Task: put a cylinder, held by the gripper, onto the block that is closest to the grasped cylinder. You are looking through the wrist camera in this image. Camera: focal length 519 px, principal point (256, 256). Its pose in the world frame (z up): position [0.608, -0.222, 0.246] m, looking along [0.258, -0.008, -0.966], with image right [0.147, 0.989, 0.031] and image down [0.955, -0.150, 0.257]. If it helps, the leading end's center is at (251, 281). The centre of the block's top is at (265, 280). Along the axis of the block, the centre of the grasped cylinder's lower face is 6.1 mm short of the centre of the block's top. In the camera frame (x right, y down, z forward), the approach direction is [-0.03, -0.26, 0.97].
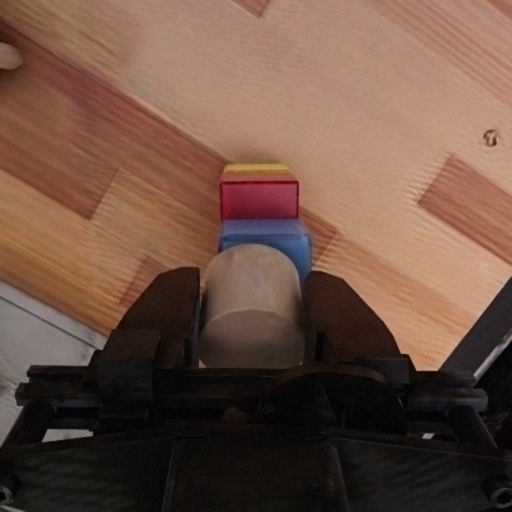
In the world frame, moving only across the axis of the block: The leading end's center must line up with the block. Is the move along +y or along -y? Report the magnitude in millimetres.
+y, 4.3 mm
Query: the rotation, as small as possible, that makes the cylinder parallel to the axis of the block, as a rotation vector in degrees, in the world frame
[-5, -21, 0]
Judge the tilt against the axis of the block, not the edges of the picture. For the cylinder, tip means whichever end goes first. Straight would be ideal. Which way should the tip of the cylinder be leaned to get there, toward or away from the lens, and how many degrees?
Away from the lens, 21°
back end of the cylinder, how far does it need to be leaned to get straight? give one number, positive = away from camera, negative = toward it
-21°
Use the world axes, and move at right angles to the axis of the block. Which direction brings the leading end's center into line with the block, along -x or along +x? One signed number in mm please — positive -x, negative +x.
-2.2
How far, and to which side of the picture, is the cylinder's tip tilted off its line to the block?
4° to the right
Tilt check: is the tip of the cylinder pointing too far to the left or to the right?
right
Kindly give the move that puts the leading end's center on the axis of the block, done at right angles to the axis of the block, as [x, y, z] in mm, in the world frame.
[2.2, 4.3, 0.0]
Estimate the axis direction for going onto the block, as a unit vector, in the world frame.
[0.00, 0.00, -1.00]
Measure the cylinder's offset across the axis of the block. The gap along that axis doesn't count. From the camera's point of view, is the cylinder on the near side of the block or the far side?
The near side.
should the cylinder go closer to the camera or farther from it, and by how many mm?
farther from the camera, 2.0 mm
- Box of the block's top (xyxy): [217, 235, 312, 322]
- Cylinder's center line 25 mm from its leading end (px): (251, 339)
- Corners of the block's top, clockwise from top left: (217, 236), (312, 235), (310, 321), (219, 322)
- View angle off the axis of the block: 18°
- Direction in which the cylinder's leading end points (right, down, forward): [-0.01, -0.59, 0.81]
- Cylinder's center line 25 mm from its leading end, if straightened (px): (253, 310)
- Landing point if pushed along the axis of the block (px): (251, 275)
